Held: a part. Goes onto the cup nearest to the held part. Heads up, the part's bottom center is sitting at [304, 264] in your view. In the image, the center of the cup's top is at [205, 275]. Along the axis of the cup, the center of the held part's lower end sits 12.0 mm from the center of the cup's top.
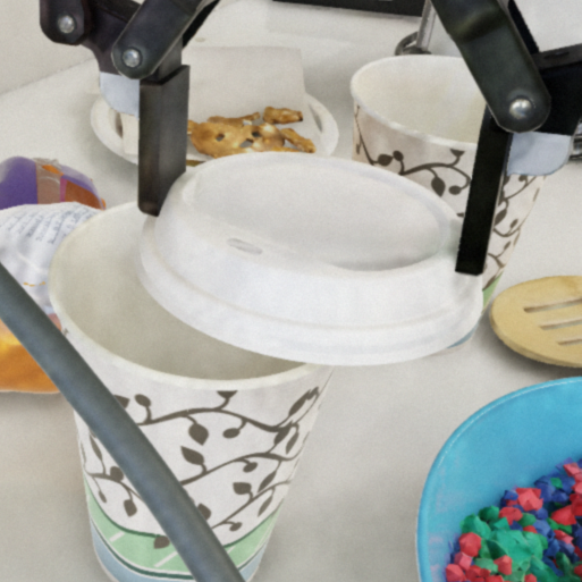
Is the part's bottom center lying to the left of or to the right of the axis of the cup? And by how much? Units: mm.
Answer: right, 26.5 mm

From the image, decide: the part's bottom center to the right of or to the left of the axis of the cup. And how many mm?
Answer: right, 26.5 mm

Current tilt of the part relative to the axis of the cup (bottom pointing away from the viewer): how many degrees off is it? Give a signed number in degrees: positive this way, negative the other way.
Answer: -6.3

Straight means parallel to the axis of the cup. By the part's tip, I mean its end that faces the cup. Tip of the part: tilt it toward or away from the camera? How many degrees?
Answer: Away, 6.3°

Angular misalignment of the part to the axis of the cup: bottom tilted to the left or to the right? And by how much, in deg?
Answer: right, 0.9°

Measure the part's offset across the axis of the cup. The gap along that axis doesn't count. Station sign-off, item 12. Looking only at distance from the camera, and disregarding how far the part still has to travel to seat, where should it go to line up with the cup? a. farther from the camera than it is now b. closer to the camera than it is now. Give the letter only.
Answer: a

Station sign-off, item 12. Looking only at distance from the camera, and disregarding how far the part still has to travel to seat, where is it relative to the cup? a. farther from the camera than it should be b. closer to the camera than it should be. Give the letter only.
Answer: b

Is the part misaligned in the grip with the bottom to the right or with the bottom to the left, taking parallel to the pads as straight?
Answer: left
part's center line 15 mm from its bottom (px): [312, 214]
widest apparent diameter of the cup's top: 317 px
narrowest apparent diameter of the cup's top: 188 px
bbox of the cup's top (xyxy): [47, 193, 363, 384]
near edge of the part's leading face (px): [300, 362]
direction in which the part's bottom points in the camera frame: [-0.06, 0.90, 0.44]
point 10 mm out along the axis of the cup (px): [208, 246]
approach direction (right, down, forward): [-0.05, 0.84, 0.54]
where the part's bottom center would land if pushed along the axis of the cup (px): [298, 299]
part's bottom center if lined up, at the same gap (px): [208, 240]
